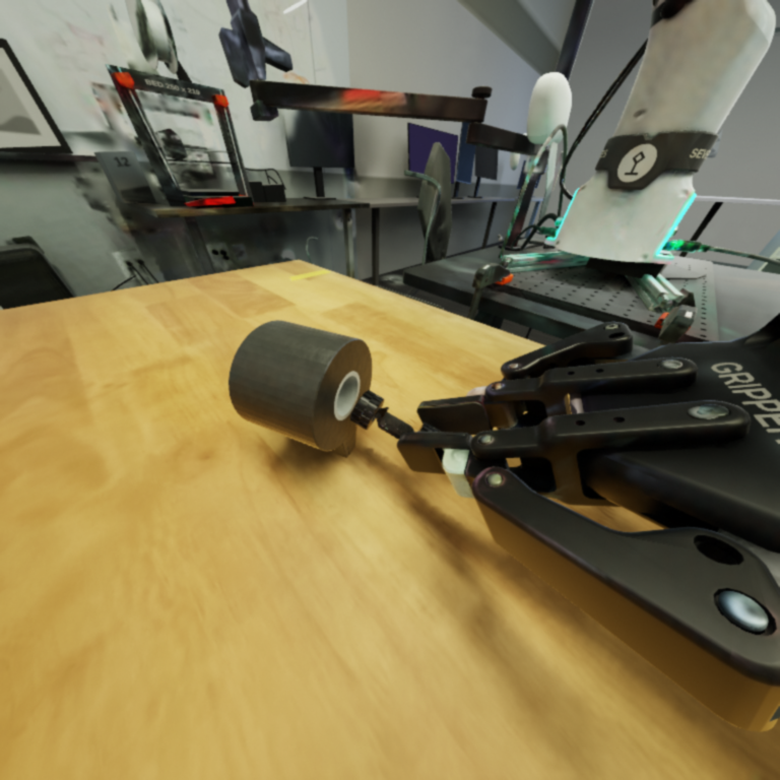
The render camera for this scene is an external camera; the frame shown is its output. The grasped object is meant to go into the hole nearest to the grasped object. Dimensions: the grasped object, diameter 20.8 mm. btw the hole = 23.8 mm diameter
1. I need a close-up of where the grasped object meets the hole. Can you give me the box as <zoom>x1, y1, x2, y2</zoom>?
<zoom>310, 340, 420, 450</zoom>
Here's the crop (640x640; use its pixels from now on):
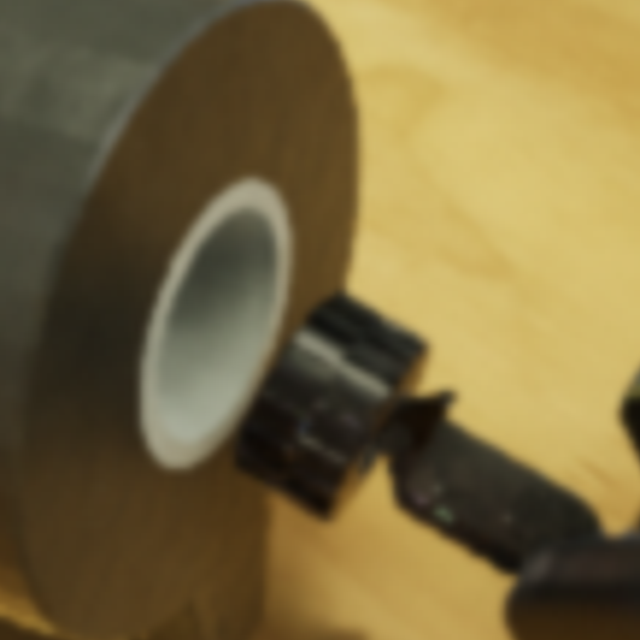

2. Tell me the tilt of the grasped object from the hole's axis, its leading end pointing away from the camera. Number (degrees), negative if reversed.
-9

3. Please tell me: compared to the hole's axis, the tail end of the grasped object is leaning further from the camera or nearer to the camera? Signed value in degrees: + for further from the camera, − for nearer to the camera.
9

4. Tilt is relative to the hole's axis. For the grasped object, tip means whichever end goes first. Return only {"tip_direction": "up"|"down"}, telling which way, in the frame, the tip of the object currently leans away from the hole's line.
{"tip_direction": "up"}

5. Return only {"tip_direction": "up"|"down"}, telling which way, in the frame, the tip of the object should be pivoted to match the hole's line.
{"tip_direction": "down"}

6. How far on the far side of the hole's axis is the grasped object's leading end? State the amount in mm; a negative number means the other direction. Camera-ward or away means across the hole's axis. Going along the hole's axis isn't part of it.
5.8

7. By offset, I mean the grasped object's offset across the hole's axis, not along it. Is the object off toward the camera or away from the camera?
away from the camera

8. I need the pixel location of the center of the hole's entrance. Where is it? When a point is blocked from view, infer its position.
(221, 325)

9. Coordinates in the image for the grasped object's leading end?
(286, 378)

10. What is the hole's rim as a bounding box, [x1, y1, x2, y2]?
[157, 206, 278, 441]

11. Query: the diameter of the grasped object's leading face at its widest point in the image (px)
208 px

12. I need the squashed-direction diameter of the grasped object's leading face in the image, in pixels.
41 px

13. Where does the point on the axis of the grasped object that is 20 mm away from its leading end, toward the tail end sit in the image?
(457, 477)

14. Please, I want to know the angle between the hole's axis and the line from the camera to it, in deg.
66°

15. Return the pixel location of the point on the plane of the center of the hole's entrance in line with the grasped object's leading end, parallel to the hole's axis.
(234, 361)
